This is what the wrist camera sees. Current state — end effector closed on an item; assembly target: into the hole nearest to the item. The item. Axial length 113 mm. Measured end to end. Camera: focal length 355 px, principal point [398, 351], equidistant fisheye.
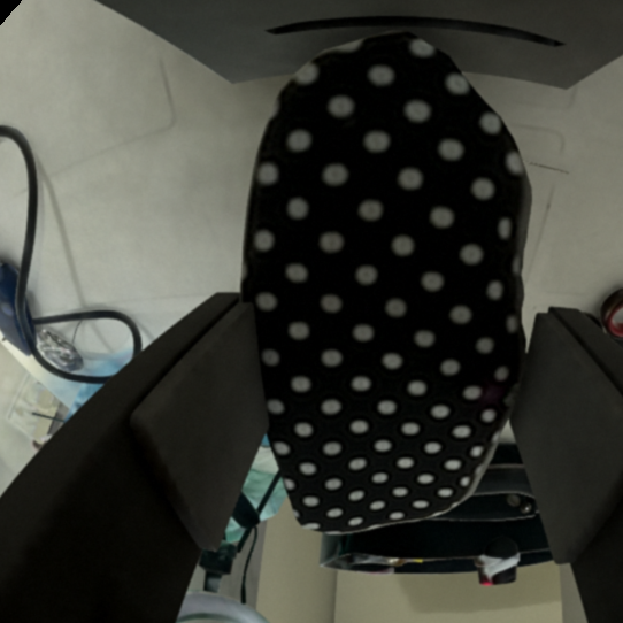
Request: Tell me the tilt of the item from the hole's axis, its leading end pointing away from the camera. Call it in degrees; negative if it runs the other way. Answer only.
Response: -7
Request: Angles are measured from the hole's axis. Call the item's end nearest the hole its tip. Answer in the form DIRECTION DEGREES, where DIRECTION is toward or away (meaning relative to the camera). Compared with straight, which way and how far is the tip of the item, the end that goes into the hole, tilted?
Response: toward 7
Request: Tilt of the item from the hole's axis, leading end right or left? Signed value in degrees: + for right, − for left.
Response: +1
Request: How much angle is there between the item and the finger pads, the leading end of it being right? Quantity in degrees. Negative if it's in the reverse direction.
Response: -1
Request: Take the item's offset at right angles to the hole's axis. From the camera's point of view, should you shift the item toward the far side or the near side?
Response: The near side
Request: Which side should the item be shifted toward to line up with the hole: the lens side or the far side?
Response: the lens side
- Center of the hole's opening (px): [418, 22]
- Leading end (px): [392, 31]
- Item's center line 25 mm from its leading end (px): [388, 179]
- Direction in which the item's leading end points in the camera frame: [0.03, -0.88, -0.48]
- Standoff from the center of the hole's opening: 1.3 mm
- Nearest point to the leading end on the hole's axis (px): [418, 28]
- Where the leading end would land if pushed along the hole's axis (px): [392, 25]
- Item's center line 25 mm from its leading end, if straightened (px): [389, 178]
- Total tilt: 7°
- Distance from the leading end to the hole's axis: 4.1 mm
